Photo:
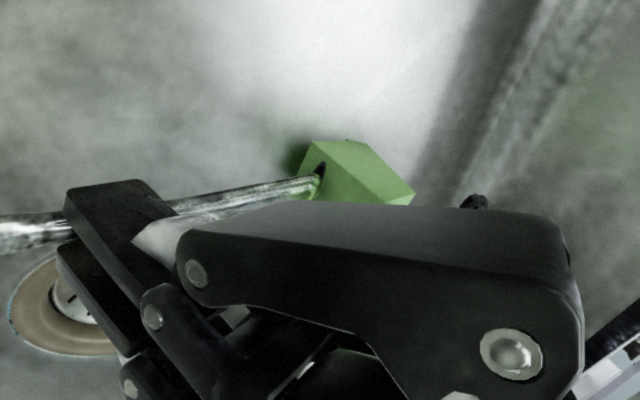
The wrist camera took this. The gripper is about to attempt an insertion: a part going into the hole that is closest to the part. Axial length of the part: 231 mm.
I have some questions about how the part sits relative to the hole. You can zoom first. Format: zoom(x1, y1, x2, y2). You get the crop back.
zoom(220, 60, 430, 270)
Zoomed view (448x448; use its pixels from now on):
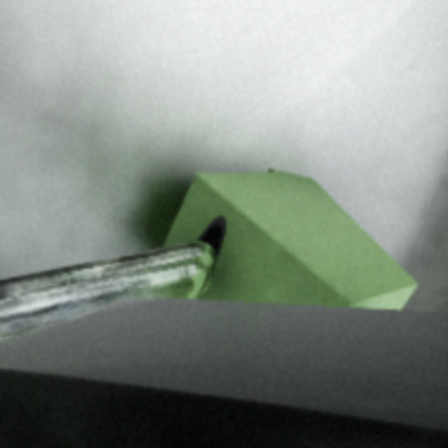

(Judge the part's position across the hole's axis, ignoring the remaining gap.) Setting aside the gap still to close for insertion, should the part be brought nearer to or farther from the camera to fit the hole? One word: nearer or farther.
farther

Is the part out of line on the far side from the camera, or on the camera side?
On the camera side, 4 mm.

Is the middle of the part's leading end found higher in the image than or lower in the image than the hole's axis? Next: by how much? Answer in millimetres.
4 mm lower

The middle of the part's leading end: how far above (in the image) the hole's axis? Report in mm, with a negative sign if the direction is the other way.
-4

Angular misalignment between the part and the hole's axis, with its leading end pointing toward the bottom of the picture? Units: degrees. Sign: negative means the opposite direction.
1.2

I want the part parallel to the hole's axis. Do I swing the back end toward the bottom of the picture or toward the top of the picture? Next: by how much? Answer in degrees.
1.2 degrees down
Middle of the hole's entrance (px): [200, 263]
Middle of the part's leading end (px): [209, 278]
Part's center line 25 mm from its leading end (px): [135, 289]
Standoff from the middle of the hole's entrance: 2 mm
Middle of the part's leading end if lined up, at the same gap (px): [193, 264]
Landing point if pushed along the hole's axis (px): [215, 277]
